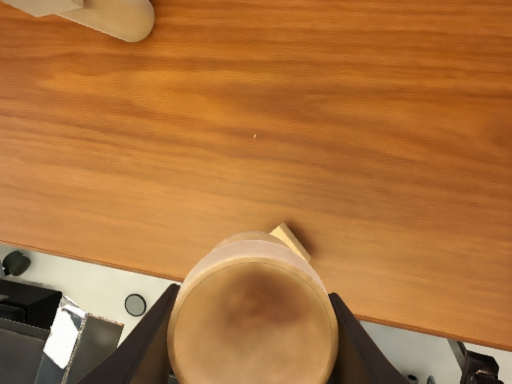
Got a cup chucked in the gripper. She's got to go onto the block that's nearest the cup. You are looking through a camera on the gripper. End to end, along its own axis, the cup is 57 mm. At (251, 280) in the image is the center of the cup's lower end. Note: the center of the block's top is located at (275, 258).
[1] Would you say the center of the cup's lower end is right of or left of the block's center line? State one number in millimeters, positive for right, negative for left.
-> 7

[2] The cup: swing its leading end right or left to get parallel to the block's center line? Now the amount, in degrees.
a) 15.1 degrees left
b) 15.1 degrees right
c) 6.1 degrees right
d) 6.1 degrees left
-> b

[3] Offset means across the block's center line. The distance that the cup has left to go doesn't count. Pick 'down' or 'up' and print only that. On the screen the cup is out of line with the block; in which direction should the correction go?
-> down
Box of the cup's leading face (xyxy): [201, 230, 302, 330]
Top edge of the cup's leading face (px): (251, 230)
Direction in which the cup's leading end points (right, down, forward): [-0.02, -0.07, 1.00]
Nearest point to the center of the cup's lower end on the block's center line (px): (235, 306)
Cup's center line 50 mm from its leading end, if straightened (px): (207, 331)
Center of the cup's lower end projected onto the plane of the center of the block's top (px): (286, 240)
